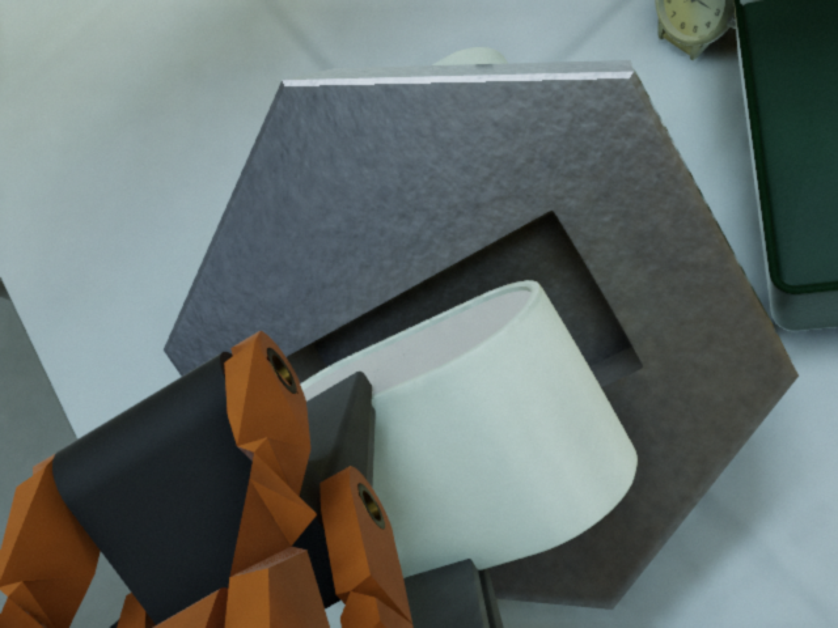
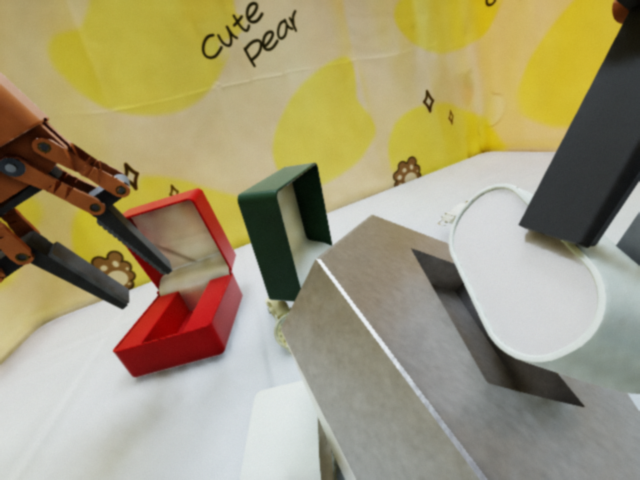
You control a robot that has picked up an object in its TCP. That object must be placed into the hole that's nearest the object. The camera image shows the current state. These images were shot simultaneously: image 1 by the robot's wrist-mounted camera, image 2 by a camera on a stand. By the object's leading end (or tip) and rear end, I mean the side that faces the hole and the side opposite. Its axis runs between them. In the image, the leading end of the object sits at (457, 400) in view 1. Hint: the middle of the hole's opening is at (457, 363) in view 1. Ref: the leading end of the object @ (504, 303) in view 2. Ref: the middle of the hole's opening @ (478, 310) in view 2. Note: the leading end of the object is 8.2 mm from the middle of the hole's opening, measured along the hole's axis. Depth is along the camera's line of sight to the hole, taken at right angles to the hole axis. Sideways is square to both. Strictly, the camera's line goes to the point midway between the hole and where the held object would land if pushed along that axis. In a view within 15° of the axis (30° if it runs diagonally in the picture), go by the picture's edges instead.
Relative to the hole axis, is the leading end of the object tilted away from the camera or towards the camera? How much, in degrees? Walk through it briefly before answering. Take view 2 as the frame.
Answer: If it were straight, the object would be seen about 71° from end-on
It's seen about 66° from end-on
Its rear end leans 71 - 66 = 5° towards the camera, so its leading end points away from the camera
Final answer: Away, 5°

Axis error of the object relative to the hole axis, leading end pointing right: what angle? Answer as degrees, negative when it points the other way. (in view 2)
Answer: -8

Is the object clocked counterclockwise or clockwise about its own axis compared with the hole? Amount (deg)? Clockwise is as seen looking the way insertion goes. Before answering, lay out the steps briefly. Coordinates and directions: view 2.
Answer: Across its leading end, its midline runs from (480, 261) to (538, 363)
Matched to the hole, that would run from (479, 260) to (539, 363)
So it's rolled about 1° clockwise
Final answer: Clockwise, 1°
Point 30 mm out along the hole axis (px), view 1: (434, 416)
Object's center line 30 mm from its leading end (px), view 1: (416, 471)
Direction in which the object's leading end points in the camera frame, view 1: [0.32, -0.40, 0.86]
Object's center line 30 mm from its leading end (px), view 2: (569, 257)
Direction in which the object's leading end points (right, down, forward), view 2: [-0.40, 0.70, 0.59]
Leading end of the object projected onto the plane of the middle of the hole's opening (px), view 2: (491, 316)
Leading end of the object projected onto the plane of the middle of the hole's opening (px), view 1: (463, 386)
